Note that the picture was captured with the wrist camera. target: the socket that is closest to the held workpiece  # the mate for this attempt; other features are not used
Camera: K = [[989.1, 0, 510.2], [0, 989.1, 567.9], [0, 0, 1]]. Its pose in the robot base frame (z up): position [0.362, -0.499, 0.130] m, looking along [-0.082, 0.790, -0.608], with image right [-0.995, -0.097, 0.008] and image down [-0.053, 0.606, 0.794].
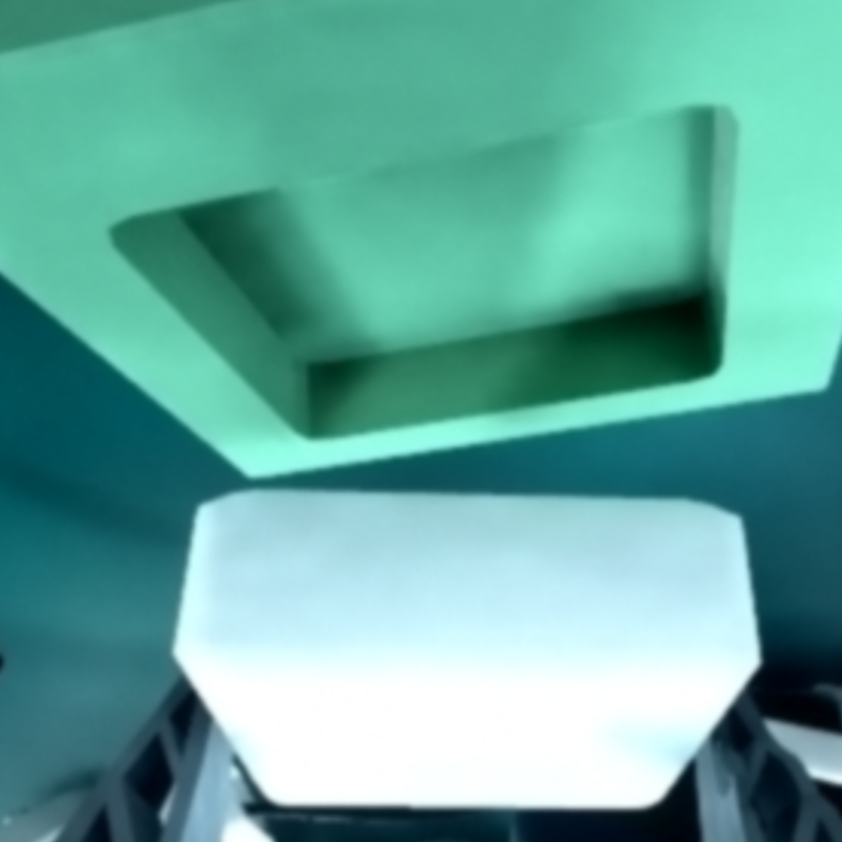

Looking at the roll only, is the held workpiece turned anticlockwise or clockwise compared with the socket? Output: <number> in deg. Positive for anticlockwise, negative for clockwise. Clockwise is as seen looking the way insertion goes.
-14
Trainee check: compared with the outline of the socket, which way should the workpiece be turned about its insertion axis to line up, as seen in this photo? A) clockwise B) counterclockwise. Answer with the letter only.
B
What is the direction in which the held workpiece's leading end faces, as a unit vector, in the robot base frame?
[0.01, -0.17, -0.99]
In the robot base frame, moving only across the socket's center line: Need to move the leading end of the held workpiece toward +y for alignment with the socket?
No
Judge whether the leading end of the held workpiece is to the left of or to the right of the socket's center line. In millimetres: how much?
Left, 2.4 mm
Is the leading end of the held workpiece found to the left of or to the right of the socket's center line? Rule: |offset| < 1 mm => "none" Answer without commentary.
Left
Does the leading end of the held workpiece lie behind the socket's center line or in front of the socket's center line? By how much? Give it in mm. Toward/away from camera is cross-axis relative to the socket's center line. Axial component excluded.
Behind, 18.9 mm
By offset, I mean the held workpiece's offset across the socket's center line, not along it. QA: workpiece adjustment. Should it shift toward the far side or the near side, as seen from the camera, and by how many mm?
Near side, 18.9 mm
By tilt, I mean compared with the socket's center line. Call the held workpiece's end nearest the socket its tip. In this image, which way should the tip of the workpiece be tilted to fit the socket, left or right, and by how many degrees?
Left, 5 degrees
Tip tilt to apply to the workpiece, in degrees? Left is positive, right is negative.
+5°
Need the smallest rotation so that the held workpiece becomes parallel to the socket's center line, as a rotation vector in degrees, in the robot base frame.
[-11, -6, 1]
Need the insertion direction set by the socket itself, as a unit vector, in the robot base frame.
[0.12, -0.35, -0.93]
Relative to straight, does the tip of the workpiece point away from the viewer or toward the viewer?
away
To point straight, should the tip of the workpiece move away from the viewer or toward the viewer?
toward
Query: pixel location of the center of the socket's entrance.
(466,315)
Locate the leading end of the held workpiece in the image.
(470,593)
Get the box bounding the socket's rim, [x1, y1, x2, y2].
[91, 94, 741, 443]
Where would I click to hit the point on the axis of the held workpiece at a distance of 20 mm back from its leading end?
(467,746)
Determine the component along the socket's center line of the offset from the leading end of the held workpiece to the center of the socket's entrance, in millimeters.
28.6 mm
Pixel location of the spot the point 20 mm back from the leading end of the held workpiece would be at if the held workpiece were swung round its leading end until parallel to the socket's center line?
(483,752)
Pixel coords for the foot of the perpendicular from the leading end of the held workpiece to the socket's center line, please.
(486,547)
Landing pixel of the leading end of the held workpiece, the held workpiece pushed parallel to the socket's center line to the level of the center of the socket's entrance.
(453,389)
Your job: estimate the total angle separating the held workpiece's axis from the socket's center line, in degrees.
13°
